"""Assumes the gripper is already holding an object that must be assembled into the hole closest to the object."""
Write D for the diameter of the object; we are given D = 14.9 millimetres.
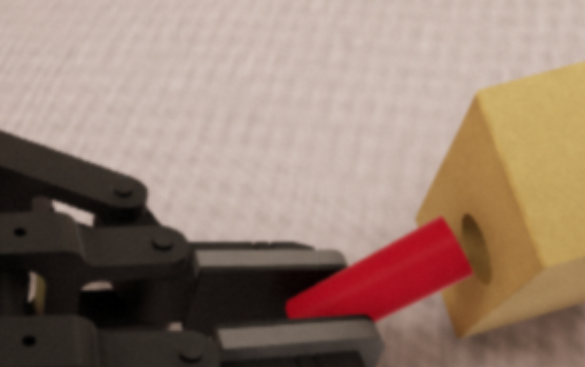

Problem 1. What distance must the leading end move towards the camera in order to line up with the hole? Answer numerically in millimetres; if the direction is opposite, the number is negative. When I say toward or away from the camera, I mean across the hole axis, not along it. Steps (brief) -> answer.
Leading end at [457, 244], hole at [476, 249]
Gap along the axis ≈ 4.0 mm
Pushed straight in, it lands at [474, 239]
Its miss has a component of 1.1 px towards the camera
Scale that way ≈ 1.28 px/mm
Offset = 1.1 / 1.28 = 0.9 mm
So: -0.9
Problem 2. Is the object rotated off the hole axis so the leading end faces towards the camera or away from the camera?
towards
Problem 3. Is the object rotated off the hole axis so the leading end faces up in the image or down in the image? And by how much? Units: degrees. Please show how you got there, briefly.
Leading end at [457, 244]
30 mm back along its center line: [337, 307]
If it were straight, that would be at [327, 281]
The difference has a component of 27.6 px down in the image
At about 4.51 px/mm, that's 27.6 / 4.51 = 6.1 mm
Its tail end leans asin(6.1 / 30) = 12° that way, so its leading end points up in the image
So: up, 12 deg
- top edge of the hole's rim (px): [465, 213]
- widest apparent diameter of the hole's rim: 75 px
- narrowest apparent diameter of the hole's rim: 21 px
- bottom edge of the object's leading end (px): [473, 274]
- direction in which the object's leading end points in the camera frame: [0.87, -0.47, -0.12]
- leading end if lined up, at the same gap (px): [459, 254]
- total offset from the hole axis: 2.3 mm
